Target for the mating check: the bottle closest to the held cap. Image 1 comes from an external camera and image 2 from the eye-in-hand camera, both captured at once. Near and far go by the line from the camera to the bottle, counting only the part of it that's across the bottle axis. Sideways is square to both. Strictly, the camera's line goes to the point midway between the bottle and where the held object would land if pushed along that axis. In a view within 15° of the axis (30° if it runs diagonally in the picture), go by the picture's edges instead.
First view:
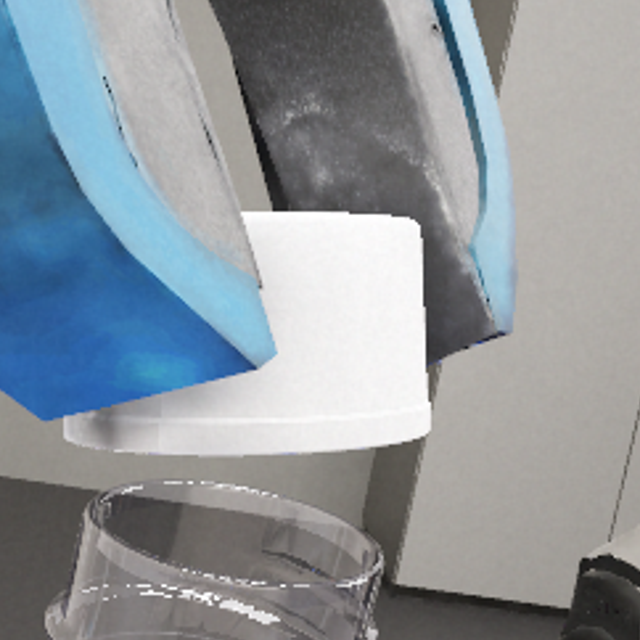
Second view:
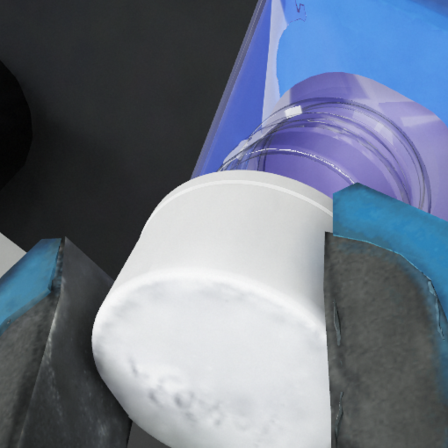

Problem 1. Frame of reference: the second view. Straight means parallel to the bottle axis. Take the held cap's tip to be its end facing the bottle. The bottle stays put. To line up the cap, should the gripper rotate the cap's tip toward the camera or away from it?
Rotate the tip 8° away from the camera.
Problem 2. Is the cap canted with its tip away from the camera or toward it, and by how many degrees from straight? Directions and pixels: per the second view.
Tip toward the camera, 8°
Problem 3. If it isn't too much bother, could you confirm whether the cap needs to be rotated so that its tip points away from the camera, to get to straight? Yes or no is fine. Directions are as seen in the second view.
Yes
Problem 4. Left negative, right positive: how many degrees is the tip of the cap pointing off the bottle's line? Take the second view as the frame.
-11°
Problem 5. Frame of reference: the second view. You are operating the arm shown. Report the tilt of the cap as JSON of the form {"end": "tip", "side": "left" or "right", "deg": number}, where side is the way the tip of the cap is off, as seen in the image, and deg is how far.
{"end": "tip", "side": "left", "deg": 11}
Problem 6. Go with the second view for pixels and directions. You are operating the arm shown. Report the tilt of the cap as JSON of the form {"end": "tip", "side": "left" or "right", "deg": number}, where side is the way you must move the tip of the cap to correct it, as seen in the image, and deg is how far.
{"end": "tip", "side": "right", "deg": 11}
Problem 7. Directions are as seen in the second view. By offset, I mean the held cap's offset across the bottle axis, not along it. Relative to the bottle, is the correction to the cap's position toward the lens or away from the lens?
Toward the lens
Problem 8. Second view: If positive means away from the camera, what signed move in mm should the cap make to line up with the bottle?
-3 mm
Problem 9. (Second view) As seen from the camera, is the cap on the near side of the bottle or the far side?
far
